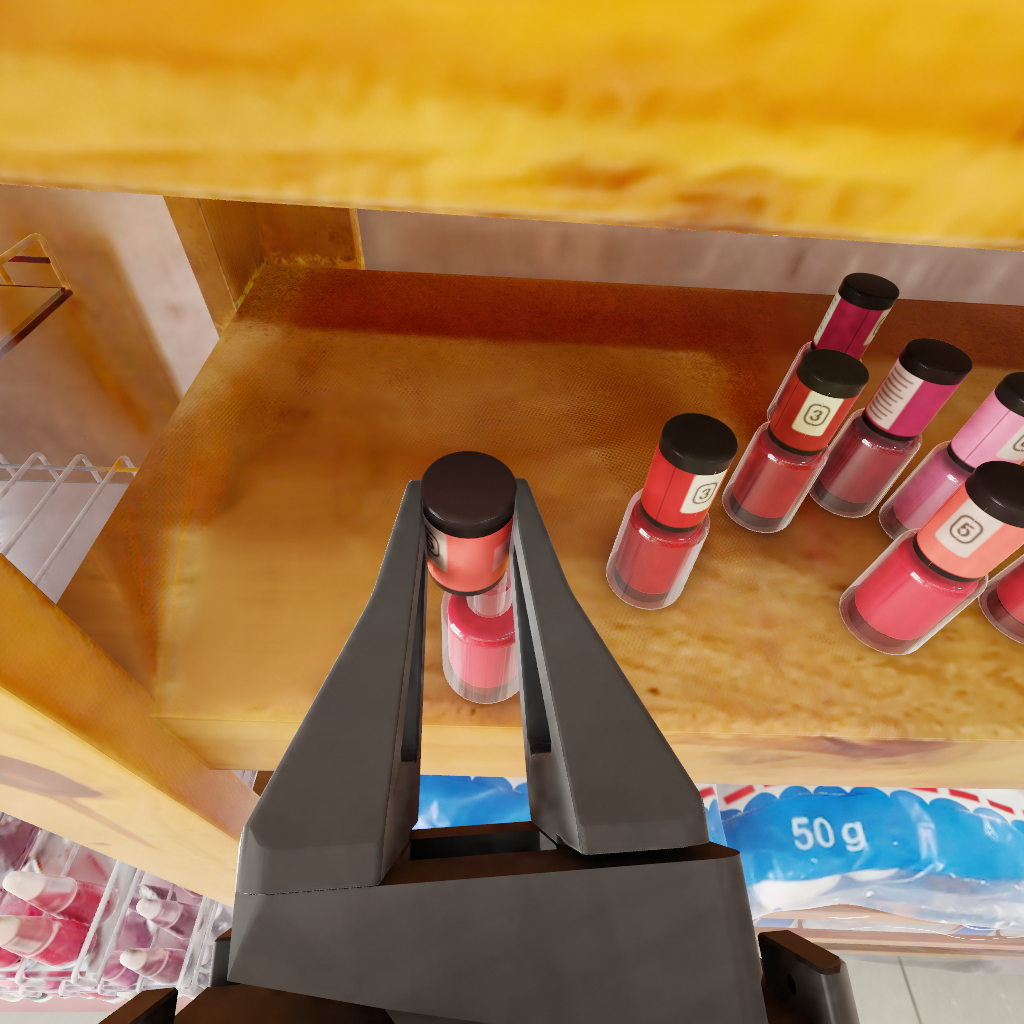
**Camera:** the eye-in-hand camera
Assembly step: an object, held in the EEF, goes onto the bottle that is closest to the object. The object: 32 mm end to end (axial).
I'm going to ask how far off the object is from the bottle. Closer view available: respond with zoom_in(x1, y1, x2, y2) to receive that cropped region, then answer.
zoom_in(330, 440, 550, 660)
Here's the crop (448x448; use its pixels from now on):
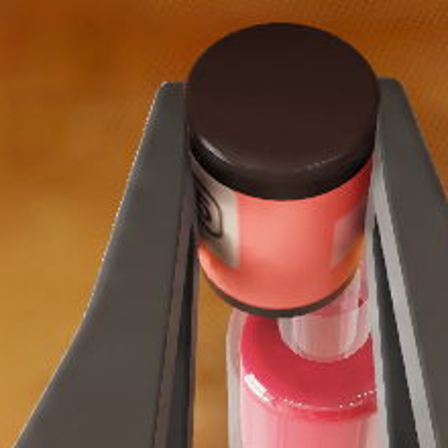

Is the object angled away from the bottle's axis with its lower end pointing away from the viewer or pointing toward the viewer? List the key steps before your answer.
If it were straight, the object would be seen about 36° from end-on
It's seen about 32° from end-on
Its back end leans 36 - 32 = 4° toward the viewer, so its lower end points away from the viewer
=> Away

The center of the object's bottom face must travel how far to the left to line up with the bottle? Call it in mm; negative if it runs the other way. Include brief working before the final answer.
Lower end at x=279, y=245, bottle at x=326, y=275
Gap along the axis ≈ 3.7 mm
Pushed straight on, it lands at x=279, y=262
Its miss has a component of 47.5 px to the left
Scale that way ≈ 7.49 px/mm
Offset = 47.5 / 7.49 = 6.3 mm
=> -6.3

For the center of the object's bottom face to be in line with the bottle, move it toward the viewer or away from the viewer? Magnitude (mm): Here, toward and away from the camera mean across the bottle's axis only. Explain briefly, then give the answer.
Lower end at x=279, y=245, bottle at x=326, y=275
Gap along the axis ≈ 3.7 mm
Pushed straight on, it lands at x=279, y=262
Its miss has a component of 12.5 px away from the viewer
Scale that way ≈ 6.18 px/mm
Offset = 12.5 / 6.18 = 2.0 mm
=> Toward, 2.0 mm

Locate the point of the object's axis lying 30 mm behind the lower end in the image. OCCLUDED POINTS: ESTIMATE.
x=282, y=101

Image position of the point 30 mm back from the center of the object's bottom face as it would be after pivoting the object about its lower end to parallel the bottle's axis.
x=277, y=88
